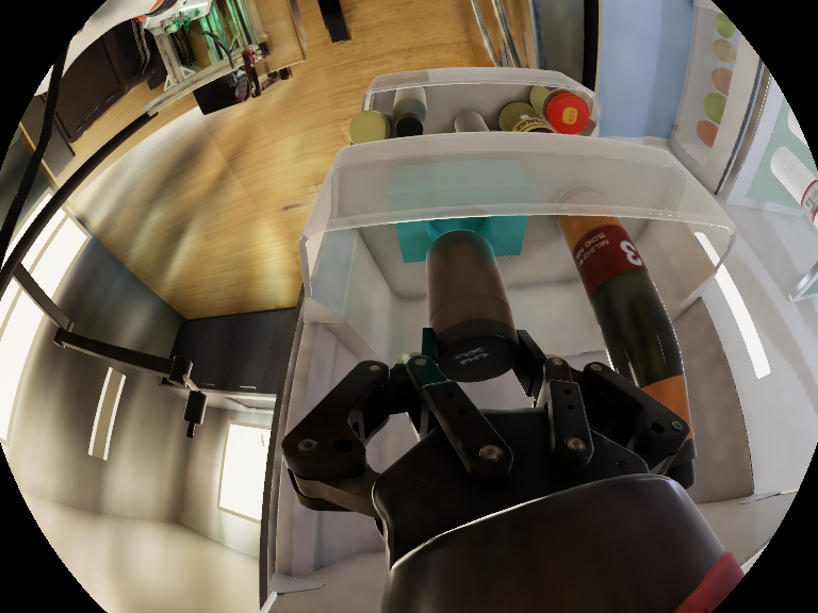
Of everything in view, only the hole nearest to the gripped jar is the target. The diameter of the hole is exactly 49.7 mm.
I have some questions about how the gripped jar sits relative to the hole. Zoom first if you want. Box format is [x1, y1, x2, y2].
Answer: [320, 140, 590, 410]
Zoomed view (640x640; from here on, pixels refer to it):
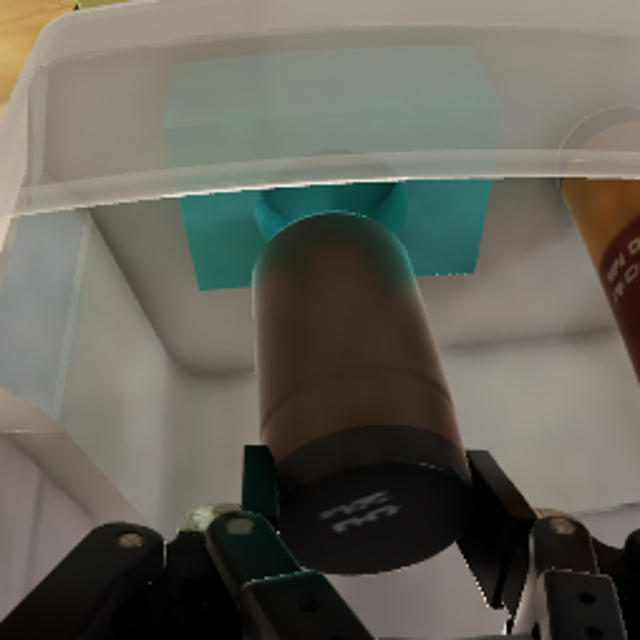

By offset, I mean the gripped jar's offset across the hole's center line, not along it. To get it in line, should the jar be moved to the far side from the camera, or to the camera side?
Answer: To the camera side, 6.5 mm.

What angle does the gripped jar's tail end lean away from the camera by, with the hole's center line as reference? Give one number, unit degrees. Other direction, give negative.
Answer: -9

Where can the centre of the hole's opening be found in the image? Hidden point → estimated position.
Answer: [332, 211]

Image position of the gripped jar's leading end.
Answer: [330, 271]

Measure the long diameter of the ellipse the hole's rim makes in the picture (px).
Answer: 153

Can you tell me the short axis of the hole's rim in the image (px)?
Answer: 114

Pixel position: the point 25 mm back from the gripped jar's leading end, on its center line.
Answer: [339, 325]

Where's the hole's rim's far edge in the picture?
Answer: [339, 263]

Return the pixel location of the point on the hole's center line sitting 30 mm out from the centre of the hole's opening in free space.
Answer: [342, 279]

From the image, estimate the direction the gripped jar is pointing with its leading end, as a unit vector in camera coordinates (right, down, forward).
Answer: [0.01, -0.74, 0.68]

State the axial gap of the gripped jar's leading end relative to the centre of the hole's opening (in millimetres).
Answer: 20.1

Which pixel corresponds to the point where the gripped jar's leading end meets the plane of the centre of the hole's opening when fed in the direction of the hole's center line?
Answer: [324, 227]
